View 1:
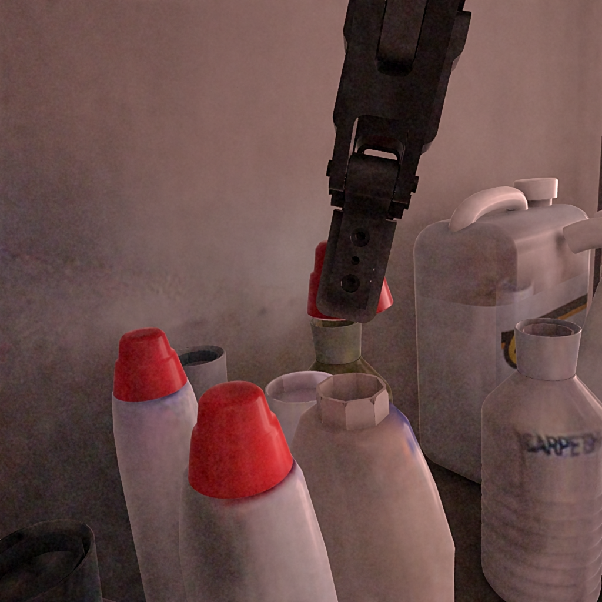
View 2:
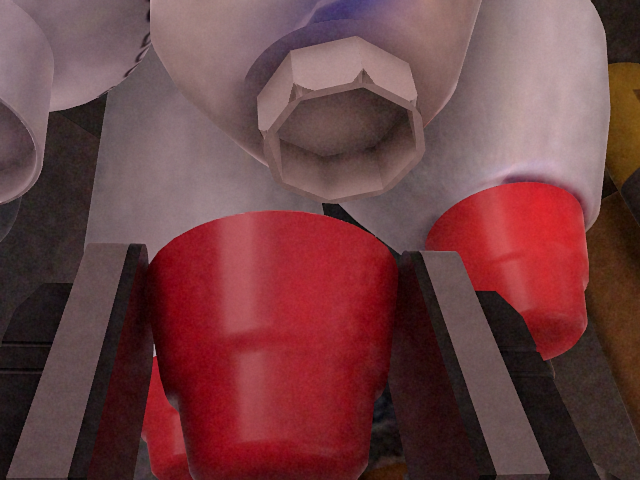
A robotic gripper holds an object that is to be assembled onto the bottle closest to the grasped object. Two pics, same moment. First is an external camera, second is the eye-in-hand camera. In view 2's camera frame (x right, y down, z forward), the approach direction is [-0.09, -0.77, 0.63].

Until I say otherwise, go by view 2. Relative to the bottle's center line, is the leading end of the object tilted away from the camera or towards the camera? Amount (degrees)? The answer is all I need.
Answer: 3° towards
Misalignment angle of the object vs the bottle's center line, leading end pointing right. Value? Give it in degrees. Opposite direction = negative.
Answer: 2
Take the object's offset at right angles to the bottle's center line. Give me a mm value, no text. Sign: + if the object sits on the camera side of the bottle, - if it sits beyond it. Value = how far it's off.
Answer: 3
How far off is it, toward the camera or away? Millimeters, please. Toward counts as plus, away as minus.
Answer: +3 mm
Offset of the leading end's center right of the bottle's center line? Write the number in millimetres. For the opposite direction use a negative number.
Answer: -13
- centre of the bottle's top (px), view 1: (350, 386)
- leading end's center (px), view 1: (349, 308)
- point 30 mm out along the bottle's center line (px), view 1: (345, 313)
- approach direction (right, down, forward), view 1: [0.09, 0.96, 0.26]
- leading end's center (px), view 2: (273, 283)
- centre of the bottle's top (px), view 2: (345, 148)
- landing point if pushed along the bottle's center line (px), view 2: (264, 145)
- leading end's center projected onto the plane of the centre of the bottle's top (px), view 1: (354, 372)
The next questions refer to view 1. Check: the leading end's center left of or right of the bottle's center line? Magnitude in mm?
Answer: 2 mm right
